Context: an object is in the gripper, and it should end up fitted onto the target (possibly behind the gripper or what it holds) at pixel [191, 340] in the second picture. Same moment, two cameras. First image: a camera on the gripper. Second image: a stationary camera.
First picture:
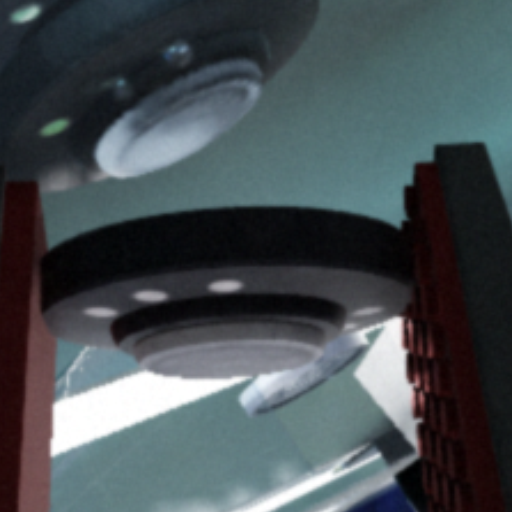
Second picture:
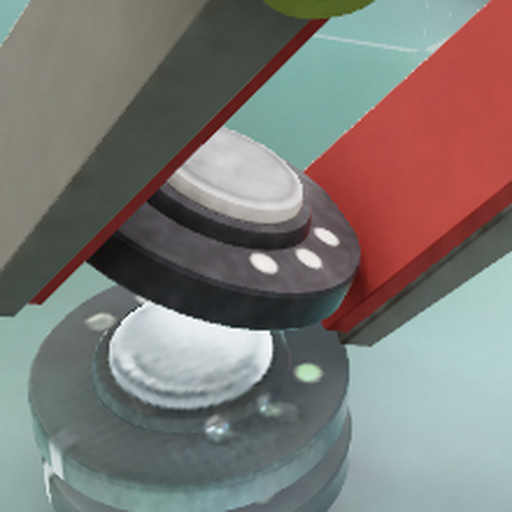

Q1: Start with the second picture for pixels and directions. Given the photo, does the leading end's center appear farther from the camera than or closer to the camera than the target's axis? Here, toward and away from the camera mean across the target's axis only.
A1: farther

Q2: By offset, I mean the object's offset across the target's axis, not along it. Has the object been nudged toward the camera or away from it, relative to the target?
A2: Away from it

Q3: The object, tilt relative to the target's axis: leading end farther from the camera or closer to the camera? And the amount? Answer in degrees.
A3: closer, 9°

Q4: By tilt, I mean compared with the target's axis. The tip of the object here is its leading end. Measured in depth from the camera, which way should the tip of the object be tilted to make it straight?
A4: Away from the camera
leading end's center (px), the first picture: (224, 259)
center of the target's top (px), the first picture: (187, 129)
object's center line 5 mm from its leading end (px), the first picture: (227, 311)
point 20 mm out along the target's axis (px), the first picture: (292, 308)
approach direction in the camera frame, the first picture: [-0.49, -0.79, 0.37]
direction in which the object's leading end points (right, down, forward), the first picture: [-0.06, -0.90, 0.42]
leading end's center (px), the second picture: (196, 232)
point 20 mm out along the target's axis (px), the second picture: (184, 206)
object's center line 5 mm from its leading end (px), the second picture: (213, 197)
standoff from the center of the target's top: 11.9 mm
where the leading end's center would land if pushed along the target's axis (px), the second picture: (199, 309)
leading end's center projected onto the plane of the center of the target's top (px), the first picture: (165, 156)
